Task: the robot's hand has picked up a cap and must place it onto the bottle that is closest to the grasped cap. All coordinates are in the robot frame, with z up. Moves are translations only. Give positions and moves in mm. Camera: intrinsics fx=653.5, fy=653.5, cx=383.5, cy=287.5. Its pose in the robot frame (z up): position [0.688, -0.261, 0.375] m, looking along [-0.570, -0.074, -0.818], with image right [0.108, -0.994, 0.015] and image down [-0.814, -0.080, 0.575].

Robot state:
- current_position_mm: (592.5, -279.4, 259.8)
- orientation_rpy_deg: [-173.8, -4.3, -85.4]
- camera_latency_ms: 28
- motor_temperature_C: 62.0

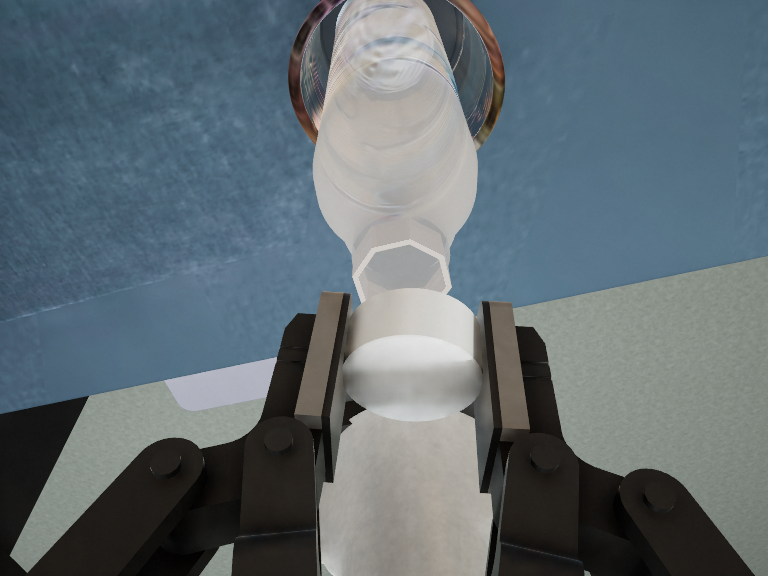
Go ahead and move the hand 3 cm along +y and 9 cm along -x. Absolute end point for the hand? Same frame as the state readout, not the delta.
(502.5, -249.4, 259.8)
